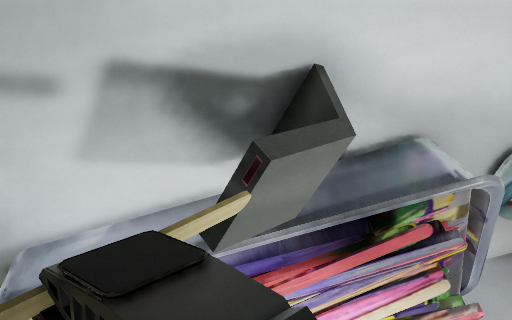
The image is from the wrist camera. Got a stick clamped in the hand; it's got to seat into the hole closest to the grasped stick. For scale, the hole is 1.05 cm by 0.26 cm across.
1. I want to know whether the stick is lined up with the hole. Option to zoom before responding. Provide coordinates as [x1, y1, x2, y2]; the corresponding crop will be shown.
[170, 100, 340, 270]
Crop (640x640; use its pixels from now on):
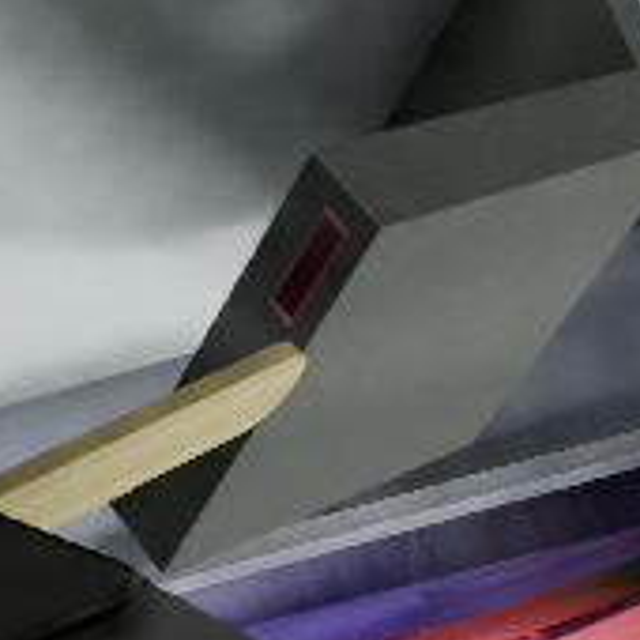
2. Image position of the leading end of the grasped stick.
[290, 373]
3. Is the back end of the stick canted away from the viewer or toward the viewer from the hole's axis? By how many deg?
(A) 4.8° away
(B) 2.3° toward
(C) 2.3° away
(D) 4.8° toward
B
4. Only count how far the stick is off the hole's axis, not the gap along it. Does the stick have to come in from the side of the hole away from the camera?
No
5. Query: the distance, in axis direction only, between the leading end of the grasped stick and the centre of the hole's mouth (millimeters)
8.1 mm
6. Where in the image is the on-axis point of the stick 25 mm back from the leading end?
[68, 482]
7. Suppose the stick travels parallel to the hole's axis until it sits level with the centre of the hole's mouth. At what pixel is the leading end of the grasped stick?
[357, 349]
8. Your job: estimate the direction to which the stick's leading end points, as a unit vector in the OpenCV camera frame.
[0.62, -0.26, 0.74]
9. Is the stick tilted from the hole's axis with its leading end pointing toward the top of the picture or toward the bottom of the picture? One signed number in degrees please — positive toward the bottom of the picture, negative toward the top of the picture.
-4.2
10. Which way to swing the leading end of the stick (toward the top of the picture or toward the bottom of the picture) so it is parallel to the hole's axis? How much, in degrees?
Down, 4.2°
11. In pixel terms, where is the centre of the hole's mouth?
[307, 267]
